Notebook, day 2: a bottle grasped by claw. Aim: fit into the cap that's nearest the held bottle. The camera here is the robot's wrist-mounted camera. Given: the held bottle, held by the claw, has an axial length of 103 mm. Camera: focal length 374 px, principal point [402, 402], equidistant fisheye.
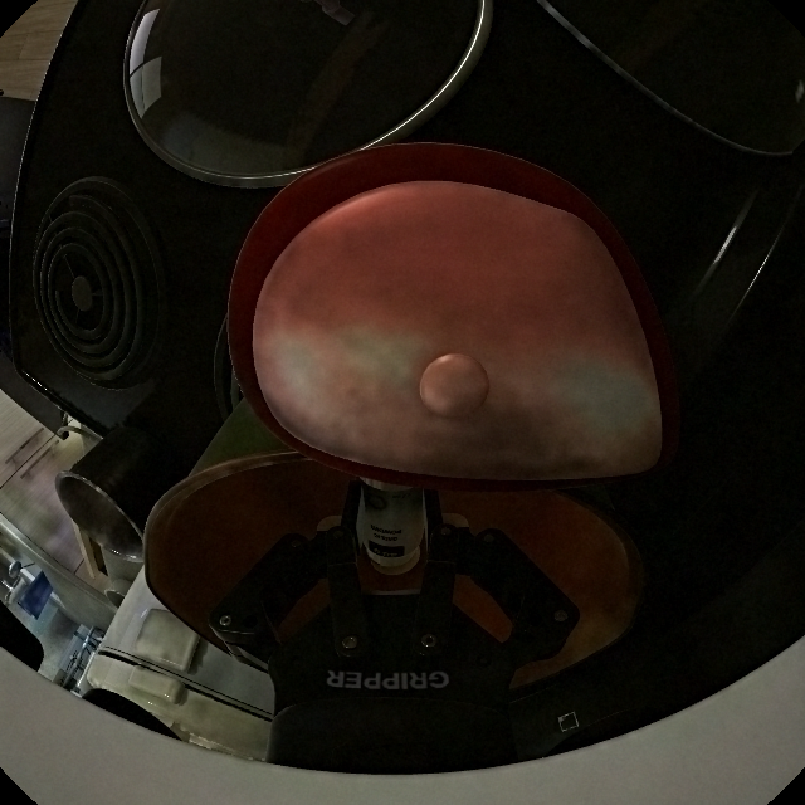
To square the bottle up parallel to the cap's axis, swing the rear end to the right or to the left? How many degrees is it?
left, 8 degrees

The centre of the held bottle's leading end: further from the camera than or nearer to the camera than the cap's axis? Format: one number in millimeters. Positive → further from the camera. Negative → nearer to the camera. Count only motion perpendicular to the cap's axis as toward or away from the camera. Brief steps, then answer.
Leading end at [391, 545], cap at [392, 544]
Gap along the axis ≈ 6.6 mm
Pushed straight in, it lands at [393, 550]
Its miss has a component of 5.4 px nearer to the camera
Scale that way ≈ 1.01 px/mm
Offset = 5.4 / 1.01 = 5.3 mm
Answer: -5.3

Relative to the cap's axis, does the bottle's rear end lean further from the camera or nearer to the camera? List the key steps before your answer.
Leading end at [391, 545]
50 mm back along its center line: [392, 505]
If it were straight, that would be at [378, 497]
The difference has a component of 10.4 px nearer to the camera
At about 1.07 px/mm, that's 10.4 / 1.07 = 9.7 mm
Its rear end leans asin(9.7 / 50) = 11° that way, so its leading end points further from the camera
Answer: nearer

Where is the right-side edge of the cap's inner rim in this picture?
[417, 538]

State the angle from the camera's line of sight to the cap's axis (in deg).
40 degrees

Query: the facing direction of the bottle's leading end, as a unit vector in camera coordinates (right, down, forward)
[-0.03, 0.78, 0.62]

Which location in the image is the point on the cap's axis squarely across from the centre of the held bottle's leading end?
[390, 539]
